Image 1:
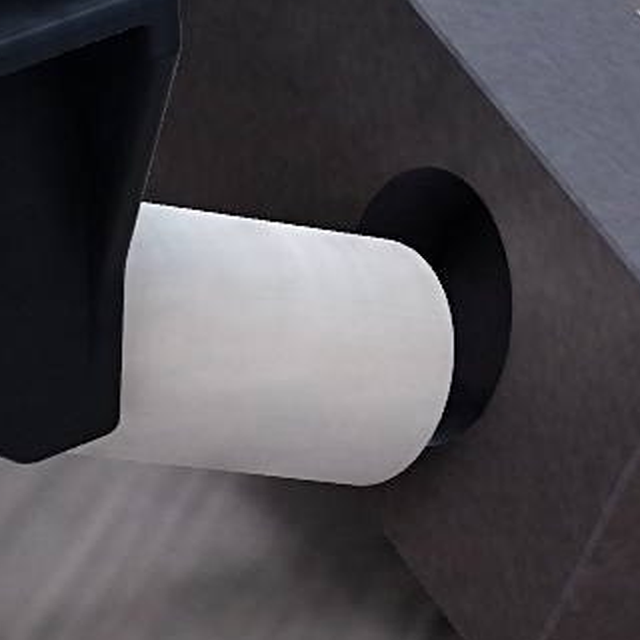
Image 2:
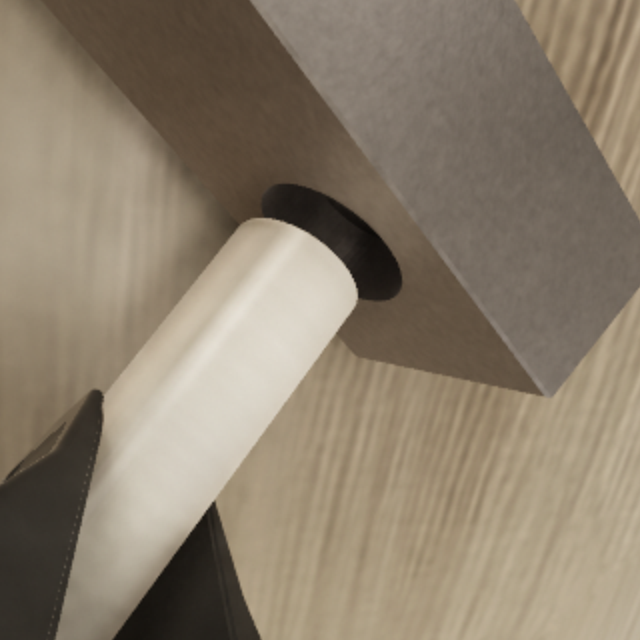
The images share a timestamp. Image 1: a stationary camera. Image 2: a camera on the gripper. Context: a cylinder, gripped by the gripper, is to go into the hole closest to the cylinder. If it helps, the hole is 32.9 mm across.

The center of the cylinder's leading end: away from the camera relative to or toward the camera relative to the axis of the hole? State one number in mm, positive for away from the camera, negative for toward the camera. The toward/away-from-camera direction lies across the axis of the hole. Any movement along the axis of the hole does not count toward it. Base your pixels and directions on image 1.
4

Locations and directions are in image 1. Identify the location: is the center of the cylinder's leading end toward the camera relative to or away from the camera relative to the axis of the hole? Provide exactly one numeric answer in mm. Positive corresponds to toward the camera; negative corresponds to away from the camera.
-4

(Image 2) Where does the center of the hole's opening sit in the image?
[327, 245]

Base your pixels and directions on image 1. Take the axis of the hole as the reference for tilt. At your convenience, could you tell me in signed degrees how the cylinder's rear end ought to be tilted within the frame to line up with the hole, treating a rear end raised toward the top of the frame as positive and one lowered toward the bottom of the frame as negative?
-6°

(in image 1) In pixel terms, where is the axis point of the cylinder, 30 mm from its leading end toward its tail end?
[174, 336]

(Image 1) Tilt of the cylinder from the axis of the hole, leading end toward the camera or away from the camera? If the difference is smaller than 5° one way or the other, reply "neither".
neither

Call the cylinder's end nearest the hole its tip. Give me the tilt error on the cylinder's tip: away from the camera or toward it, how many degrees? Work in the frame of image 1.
Away from the camera, 4°

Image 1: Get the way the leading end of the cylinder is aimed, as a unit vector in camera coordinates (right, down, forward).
[0.74, 0.11, 0.66]

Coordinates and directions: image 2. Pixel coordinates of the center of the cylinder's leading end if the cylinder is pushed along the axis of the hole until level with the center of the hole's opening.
[309, 250]

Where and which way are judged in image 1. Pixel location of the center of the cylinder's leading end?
[372, 362]

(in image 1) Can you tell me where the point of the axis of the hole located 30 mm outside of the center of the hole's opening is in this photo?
[217, 306]

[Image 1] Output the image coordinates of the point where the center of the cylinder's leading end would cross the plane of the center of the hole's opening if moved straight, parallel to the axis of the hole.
[407, 362]

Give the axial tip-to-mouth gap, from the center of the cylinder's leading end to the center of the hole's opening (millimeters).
5 mm

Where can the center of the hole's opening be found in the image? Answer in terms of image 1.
[425, 306]

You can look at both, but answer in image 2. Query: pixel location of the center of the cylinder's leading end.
[294, 269]

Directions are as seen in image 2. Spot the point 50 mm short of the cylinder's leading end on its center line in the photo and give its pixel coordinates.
[150, 457]

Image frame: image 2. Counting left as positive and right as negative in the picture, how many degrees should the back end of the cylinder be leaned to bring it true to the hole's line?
3°

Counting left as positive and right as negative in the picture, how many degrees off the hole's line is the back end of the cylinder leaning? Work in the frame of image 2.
-3°
